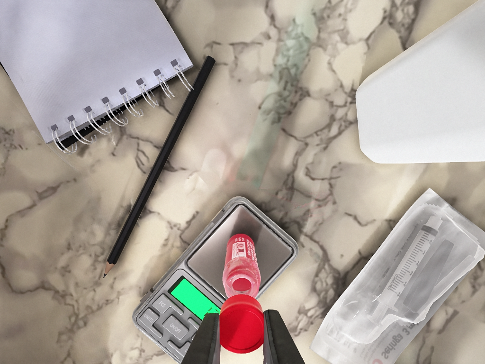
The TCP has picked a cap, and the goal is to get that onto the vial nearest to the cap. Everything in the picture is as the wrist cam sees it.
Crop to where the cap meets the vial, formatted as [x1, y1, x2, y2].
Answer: [190, 250, 290, 350]
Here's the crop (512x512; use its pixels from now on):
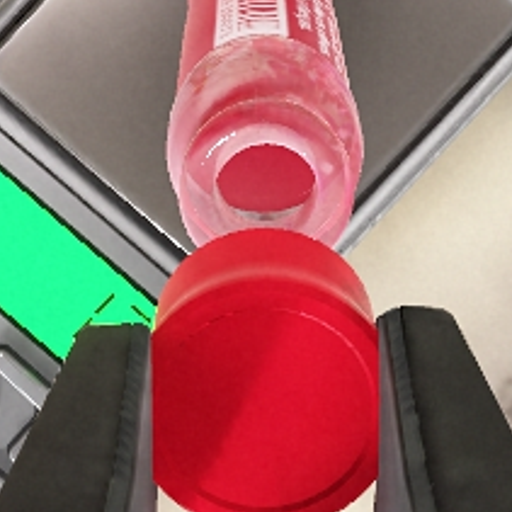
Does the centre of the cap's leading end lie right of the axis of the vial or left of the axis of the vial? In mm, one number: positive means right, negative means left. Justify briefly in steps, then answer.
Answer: Leading end at [264, 328], vial at [266, 197]
Gap along the axis ≈ 20.7 mm
Pushed straight on, it lands at [260, 195]
Its miss has a component of 5.7 px left
Scale that way ≈ 11.3 px/mm
Offset = 5.7 / 11.3 = 0.5 mm
So: -0.5
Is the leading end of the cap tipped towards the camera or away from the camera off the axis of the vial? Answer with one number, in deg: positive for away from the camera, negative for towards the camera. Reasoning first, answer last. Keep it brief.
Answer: Leading end at [264, 328]
10 mm back along its center line: [265, 422]
If it were straight, that would be at [266, 414]
The difference has a component of 8.7 px away from the camera
At about 14.61 px/mm, that's 8.7 / 14.61 = 0.6 mm
Its rear end leans asin(0.6 / 10) = 3° that way, so its leading end points towards the camera
So: -3
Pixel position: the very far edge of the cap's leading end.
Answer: [267, 429]
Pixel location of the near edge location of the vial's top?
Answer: [264, 110]
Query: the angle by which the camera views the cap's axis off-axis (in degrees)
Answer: 34 degrees
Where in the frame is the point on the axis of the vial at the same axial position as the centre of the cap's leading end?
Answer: [271, 330]
